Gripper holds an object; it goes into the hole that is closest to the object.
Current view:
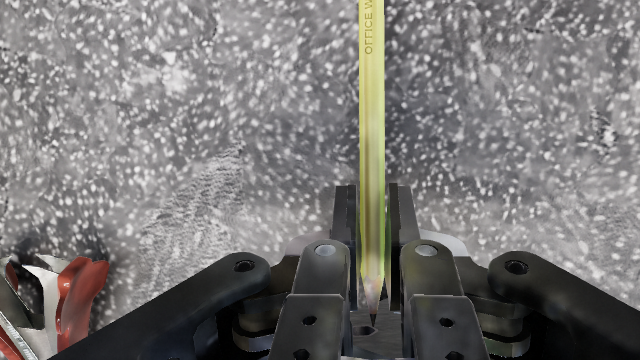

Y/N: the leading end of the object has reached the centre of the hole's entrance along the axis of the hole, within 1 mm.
Yes
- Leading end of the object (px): (373, 326)
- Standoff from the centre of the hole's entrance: 0.1 mm
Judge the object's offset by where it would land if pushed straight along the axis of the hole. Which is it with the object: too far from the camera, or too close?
Too far from the camera, 3.1 mm.
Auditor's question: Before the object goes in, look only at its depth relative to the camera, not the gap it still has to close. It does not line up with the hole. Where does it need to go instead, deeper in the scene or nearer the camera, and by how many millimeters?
Nearer the camera, 3.1 mm
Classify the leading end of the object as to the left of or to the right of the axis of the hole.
Right
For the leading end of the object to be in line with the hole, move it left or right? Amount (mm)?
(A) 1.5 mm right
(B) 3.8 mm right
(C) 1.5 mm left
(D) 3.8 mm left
D
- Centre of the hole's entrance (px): (361, 330)
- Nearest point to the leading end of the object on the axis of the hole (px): (361, 330)
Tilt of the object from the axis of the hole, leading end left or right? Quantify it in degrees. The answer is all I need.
Left, 3°
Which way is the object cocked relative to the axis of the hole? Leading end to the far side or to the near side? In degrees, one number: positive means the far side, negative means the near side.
0
